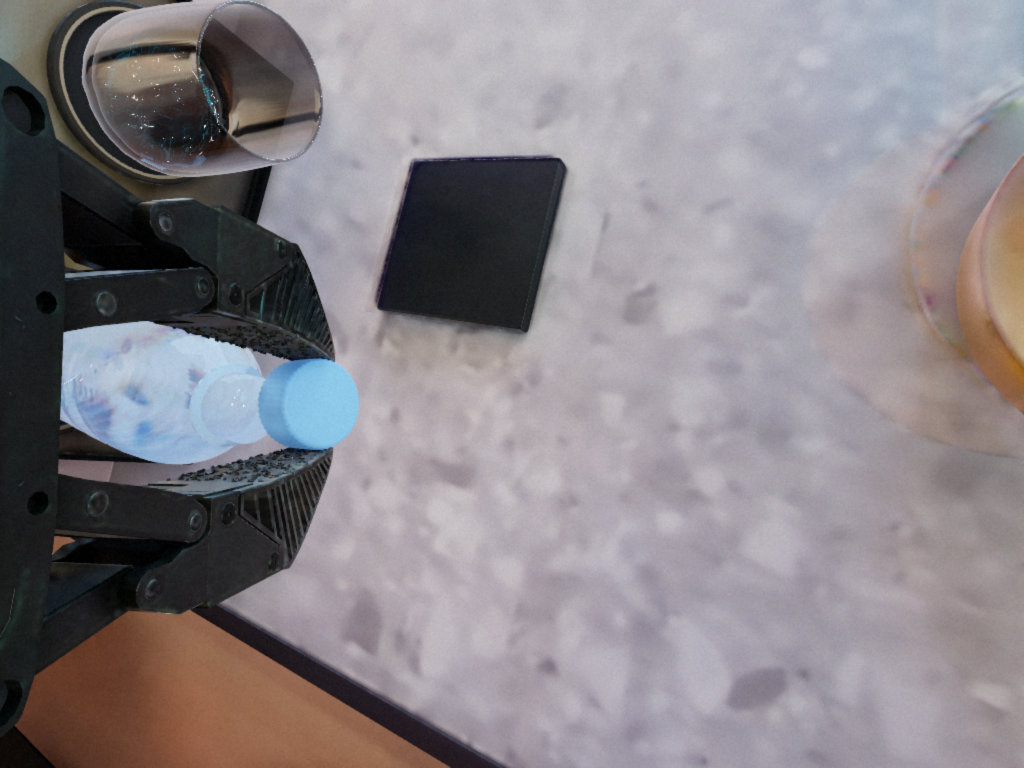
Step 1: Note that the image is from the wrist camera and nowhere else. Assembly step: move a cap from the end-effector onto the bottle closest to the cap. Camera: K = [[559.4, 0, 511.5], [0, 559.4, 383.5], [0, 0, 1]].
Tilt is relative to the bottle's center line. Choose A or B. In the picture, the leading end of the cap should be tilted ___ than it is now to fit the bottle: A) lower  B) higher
B

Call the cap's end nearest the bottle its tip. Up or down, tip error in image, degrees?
Down 8.7°

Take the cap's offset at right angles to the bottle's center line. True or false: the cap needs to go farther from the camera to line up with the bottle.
True

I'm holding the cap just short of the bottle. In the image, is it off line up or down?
up

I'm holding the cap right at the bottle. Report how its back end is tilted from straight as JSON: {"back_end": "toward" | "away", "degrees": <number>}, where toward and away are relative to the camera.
{"back_end": "toward", "degrees": 8.9}

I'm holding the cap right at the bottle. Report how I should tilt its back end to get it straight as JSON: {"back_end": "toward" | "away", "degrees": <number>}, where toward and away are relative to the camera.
{"back_end": "away", "degrees": 8.9}
